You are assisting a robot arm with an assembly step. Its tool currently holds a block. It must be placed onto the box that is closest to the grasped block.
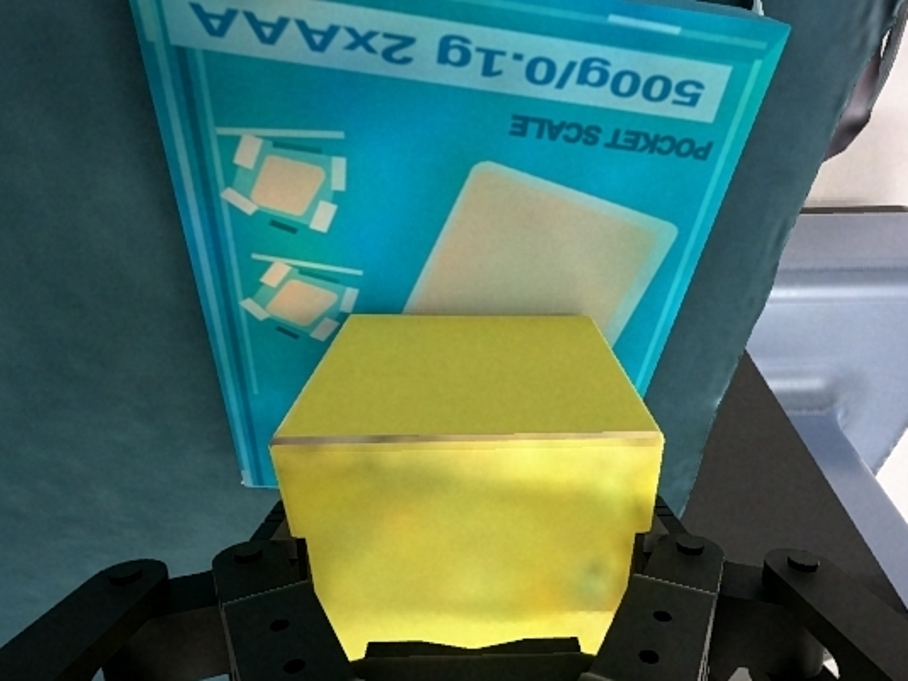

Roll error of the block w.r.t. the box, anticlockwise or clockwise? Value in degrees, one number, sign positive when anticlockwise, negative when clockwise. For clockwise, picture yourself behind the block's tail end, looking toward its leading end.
6
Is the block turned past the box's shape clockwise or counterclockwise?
counterclockwise
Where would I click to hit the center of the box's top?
(445, 318)
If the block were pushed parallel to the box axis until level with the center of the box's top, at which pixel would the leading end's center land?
(471, 397)
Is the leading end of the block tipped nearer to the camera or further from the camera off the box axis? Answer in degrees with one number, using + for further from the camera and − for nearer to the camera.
15
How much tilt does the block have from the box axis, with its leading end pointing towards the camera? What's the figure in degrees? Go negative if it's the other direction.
-15
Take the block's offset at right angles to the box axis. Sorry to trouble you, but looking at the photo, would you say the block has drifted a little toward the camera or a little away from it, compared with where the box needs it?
away
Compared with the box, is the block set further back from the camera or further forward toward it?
Further back
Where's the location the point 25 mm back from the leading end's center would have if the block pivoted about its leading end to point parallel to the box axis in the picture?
(472, 479)
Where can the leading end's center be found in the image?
(471, 419)
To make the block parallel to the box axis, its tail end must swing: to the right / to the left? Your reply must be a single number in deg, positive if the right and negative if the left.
1
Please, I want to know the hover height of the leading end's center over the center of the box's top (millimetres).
10.7
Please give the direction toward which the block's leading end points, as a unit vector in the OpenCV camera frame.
[-0.04, -0.46, 0.89]
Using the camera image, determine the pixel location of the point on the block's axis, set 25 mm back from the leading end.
(471, 462)
